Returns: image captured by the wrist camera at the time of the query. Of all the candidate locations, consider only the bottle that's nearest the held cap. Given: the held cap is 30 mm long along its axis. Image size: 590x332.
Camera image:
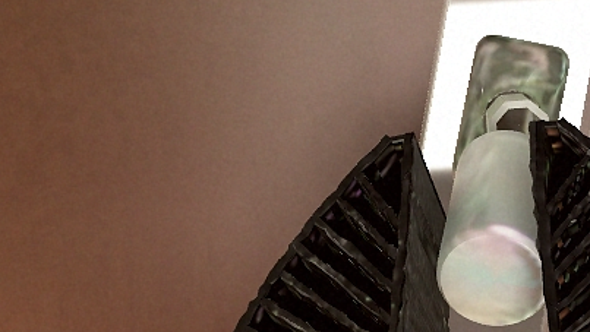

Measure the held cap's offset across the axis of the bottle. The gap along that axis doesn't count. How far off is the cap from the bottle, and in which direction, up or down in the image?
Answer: 4.7 mm down
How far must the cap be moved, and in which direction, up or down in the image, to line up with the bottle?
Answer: 4.7 mm up
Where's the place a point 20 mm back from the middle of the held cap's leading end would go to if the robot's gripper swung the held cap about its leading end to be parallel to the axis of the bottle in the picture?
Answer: (512, 193)
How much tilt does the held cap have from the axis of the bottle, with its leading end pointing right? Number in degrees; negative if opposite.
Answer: 6
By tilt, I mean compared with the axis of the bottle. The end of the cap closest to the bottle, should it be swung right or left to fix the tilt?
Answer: It should be swung left.
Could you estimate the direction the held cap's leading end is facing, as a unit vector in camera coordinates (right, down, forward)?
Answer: [0.10, -0.39, 0.91]
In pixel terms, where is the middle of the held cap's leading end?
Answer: (506, 175)
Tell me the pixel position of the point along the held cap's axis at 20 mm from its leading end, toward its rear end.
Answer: (498, 241)
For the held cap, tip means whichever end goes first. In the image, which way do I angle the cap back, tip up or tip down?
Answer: Tip down
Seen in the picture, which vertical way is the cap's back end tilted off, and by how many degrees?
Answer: Down, 21°
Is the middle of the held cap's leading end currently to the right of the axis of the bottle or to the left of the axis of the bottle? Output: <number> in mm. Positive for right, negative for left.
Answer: -3.8
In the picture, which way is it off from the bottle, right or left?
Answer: left
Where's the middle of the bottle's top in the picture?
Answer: (519, 130)
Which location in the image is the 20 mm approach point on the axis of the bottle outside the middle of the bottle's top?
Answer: (526, 140)
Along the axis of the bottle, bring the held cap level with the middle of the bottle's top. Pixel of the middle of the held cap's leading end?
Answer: (499, 155)
